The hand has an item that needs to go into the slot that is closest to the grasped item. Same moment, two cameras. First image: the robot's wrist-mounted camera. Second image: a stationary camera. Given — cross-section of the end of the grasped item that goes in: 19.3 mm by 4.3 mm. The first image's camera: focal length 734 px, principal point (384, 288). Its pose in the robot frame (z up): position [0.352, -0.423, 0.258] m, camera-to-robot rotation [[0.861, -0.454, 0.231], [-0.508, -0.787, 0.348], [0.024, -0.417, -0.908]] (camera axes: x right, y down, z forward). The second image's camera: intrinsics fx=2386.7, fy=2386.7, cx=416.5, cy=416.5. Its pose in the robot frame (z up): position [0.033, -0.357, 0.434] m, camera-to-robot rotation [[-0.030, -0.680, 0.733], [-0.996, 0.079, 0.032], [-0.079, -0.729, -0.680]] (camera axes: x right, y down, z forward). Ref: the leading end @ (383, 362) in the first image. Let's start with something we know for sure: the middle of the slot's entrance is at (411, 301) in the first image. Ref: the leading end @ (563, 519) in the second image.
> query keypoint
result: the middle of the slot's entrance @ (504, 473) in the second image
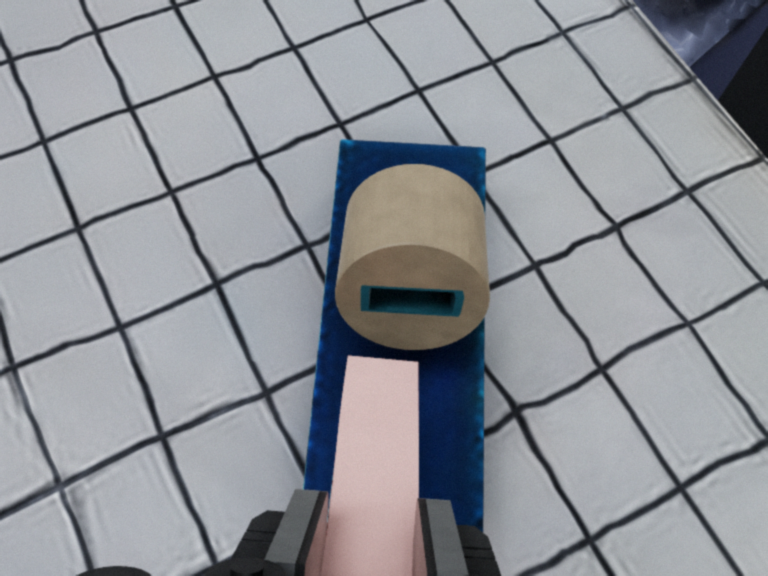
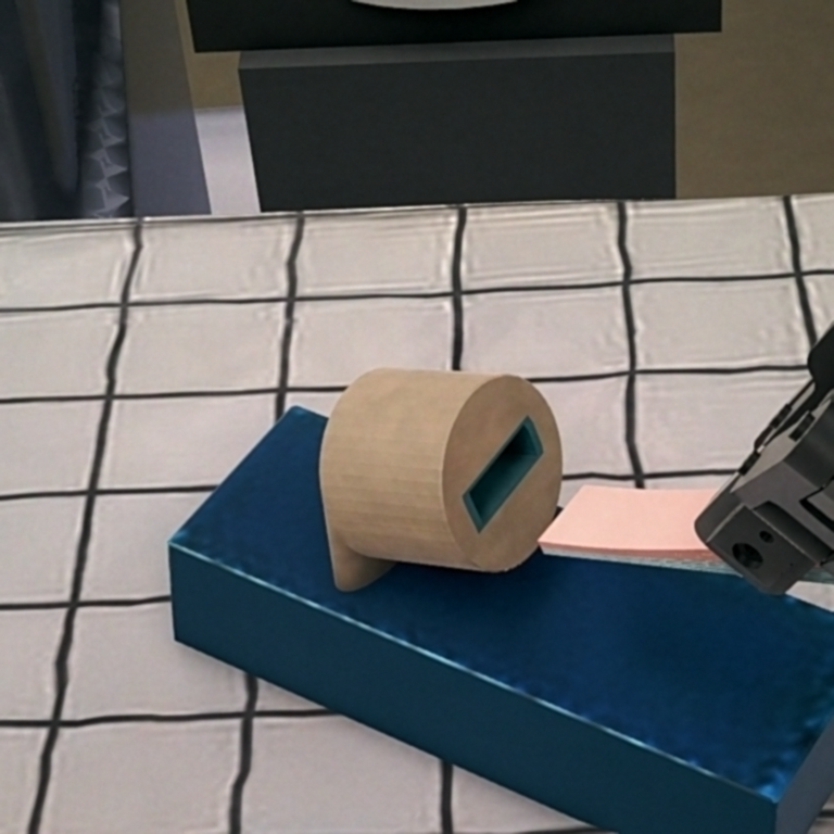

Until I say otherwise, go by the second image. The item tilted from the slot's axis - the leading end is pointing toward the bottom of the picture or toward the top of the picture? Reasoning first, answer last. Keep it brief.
Leading end at (563, 519)
30 mm back along its center line: (678, 523)
If it were straight, that would be at (682, 531)
The difference has a component of 7.1 px toward the top of the picture
At about 4.93 px/mm, that's 7.1 / 4.93 = 1.4 mm
Its back end leans asin(1.4 / 30) = 3° that way, so its leading end points toward the bottom of the picture
=> down

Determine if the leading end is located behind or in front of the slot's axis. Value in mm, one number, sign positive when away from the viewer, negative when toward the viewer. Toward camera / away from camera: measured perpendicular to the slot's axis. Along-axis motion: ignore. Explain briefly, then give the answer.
The second image: leading end at (563, 519), slot at (504, 473)
The first image: leading end at (383, 362), slot at (411, 301)
Let g be the gap along the axis, d the offset away from the second image's camera, and s the offset downward in the second image
s ≈ 8.6 mm
In the second image it looks 13.4 mm out along the axis: 0.79 g + 0.61 d - 0.01 s = 13.4
In the first image it looks -7.0 mm across the axis (right is positive): 0.71 d - 0.7 s = -7.0
Solving: g = 18.1 mm, d = -1.4 mm
=> -1.4

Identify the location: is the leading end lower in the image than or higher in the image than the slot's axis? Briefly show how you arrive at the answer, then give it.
Leading end at (563, 519), slot at (504, 473)
Gap along the axis ≈ 18.1 mm
Pushed straight in, it lands at (496, 512)
Its miss has a component of 39.5 px toward the bottom of the picture
Scale that way ≈ 4.62 px/mm
Offset = 39.5 / 4.62 = 8.5 mm
=> lower

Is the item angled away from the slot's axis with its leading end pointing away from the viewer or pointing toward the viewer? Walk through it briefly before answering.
Leading end at (563, 519)
30 mm back along its center line: (678, 523)
If it were straight, that would be at (682, 531)
The difference has a component of 3.8 px toward the viewer
At about 2.75 px/mm, that's 3.8 / 2.75 = 1.4 mm
Its back end leans asin(1.4 / 30) = 3° that way, so its leading end points away from the viewer
=> away

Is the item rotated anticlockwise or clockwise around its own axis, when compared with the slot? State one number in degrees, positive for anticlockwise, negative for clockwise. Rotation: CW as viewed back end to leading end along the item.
-1

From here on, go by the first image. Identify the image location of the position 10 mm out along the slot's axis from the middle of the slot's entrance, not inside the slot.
(410, 328)

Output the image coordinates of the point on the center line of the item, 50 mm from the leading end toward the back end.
(370, 534)

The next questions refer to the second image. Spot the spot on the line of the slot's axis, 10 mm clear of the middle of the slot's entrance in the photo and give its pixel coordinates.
(540, 476)

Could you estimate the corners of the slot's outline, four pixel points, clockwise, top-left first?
(524, 422), (538, 454), (482, 524), (468, 492)

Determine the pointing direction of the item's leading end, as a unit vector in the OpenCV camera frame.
[-0.74, 0.00, 0.68]

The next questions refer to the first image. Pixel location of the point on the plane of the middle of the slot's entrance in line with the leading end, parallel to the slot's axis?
(386, 312)

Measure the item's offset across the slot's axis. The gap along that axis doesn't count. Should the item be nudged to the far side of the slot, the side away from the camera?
No

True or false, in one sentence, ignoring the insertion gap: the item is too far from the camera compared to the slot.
True, it is too far from the camera.
